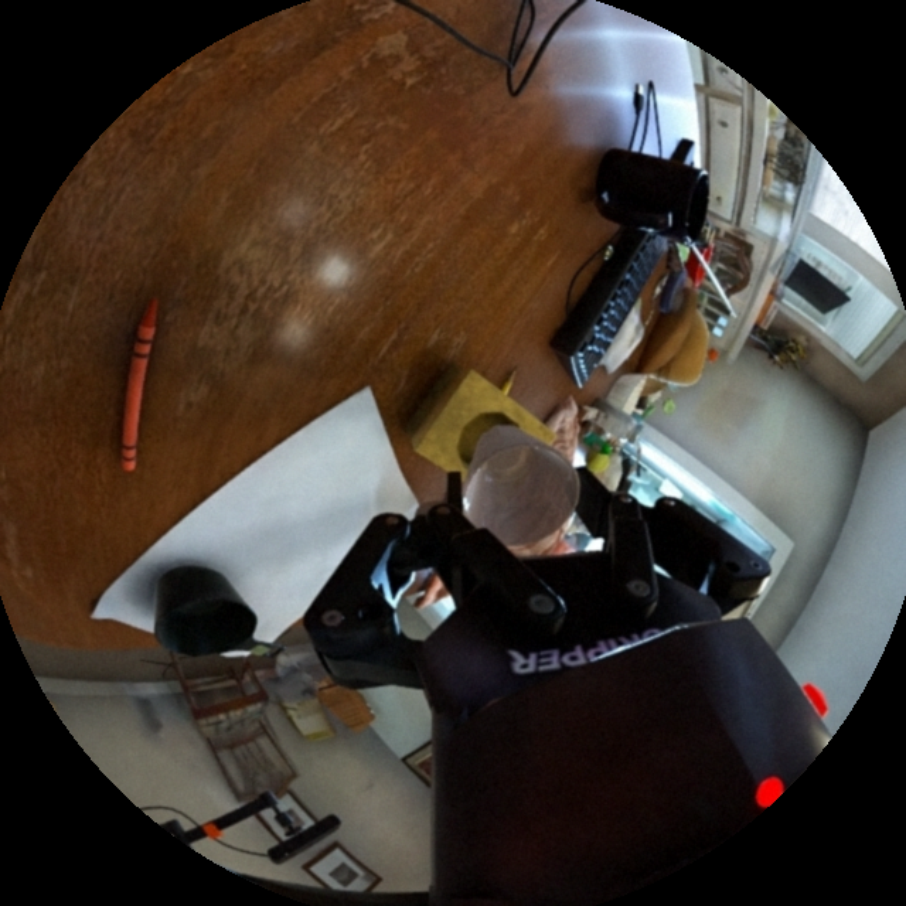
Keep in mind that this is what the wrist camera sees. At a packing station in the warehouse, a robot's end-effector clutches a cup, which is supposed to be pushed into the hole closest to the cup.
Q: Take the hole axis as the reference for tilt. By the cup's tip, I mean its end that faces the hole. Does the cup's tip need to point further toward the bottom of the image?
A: Yes

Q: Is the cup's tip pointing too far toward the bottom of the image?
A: No

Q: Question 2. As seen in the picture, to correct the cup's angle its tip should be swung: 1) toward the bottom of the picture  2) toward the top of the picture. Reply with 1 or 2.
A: 1

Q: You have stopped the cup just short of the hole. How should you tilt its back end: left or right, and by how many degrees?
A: Right, 8°

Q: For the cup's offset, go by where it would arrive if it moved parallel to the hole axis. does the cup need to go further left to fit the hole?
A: yes

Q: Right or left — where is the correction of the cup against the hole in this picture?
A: Left

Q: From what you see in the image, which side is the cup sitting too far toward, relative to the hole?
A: The right

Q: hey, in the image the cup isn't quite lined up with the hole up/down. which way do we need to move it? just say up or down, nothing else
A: down
